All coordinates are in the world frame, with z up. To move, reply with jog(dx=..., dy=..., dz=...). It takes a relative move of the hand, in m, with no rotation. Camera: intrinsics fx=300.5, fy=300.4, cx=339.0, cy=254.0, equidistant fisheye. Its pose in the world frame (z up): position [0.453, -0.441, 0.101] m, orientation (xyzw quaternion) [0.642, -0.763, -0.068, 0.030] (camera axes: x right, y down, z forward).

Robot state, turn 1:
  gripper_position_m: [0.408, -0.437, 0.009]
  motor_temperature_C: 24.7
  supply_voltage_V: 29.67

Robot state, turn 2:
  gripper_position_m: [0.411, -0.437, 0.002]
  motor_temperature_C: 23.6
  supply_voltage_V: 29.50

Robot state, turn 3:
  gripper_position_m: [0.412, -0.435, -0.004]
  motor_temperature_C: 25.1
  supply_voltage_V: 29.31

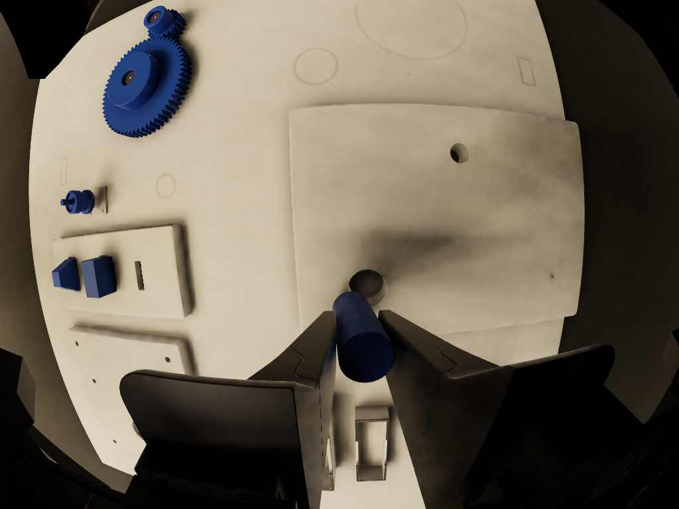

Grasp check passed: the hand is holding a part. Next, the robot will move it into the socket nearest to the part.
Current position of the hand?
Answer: [0.412, -0.435, -0.004]
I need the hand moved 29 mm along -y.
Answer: jog(dx=0.000, dy=-0.029, dz=0.000)
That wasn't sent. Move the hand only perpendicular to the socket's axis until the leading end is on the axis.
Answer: jog(dx=0.007, dy=-0.008, dz=0.000)
